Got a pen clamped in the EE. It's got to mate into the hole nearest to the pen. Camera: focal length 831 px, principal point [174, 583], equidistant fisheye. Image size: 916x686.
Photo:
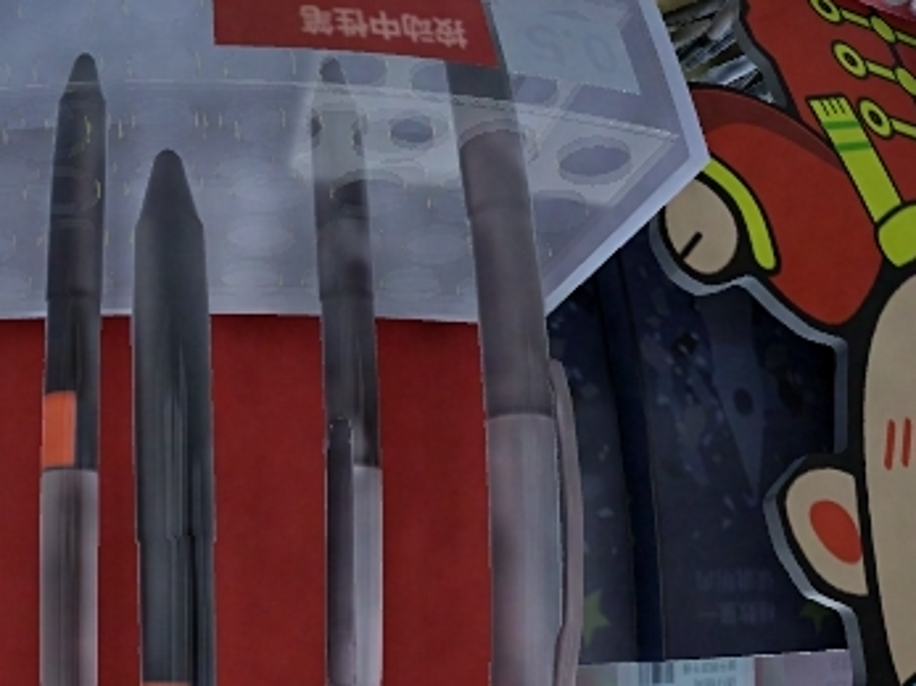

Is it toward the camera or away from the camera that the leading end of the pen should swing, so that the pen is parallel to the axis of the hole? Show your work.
Leading end at [167, 153]
50 mm back along its center line: [174, 479]
If it were straight, that would be at [170, 475]
The difference has a component of 4.0 px away from the camera
At about 1.7 px/mm, that's 4.0 / 1.7 = 2.4 mm
Its rear end leans asin(2.4 / 50) = 3° that way, so its leading end points toward the camera
Answer: away
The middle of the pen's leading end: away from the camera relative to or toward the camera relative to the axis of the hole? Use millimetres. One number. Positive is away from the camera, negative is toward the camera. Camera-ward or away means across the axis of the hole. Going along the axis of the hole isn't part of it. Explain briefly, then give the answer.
Leading end at [167, 153], hole at [162, 132]
Gap along the axis ≈ 2.3 mm
Pushed straight in, it lands at [167, 141]
Its miss has a component of 8.5 px away from the camera
Scale that way ≈ 3.82 px/mm
Offset = 8.5 / 3.82 = 2.2 mm
Answer: +2.2
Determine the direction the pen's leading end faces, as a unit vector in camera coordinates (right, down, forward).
[-0.02, -1.00, 0.05]
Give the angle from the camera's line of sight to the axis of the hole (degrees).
53°
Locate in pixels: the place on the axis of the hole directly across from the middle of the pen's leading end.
[163, 144]
